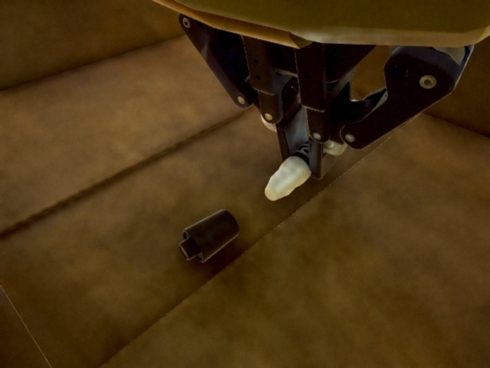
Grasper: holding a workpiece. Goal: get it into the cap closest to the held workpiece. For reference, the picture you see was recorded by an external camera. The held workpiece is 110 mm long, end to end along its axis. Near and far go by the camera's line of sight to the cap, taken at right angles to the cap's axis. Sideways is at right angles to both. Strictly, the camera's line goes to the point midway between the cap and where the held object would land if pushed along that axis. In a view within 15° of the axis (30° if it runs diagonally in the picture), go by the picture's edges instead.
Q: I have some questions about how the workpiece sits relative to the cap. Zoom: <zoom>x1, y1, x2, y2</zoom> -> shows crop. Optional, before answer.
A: <zoom>180, 110, 340, 270</zoom>
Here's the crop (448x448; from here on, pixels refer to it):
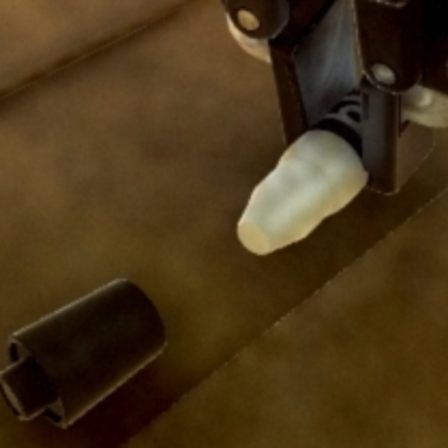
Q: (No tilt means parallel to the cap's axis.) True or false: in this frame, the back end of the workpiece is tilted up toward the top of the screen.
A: True
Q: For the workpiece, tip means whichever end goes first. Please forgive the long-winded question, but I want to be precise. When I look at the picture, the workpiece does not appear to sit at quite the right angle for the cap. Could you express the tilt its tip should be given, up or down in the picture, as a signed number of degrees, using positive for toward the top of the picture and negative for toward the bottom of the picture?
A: +9°
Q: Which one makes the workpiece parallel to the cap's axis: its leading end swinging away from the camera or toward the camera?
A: Away
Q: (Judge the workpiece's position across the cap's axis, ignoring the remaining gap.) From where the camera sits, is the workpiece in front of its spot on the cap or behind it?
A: behind
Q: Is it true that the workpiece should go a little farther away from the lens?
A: No
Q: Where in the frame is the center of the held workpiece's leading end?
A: (253, 238)
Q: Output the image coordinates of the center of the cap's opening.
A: (139, 315)
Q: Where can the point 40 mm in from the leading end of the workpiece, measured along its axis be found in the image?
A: (357, 137)
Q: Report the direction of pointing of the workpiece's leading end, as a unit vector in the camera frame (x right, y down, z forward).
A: [-0.62, 0.55, -0.56]
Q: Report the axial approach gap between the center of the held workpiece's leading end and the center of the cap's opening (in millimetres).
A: 31.0 mm
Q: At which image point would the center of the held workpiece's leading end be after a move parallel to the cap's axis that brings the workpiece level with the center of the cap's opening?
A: (132, 316)
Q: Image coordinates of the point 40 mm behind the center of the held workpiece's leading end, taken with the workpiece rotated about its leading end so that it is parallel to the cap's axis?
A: (383, 154)
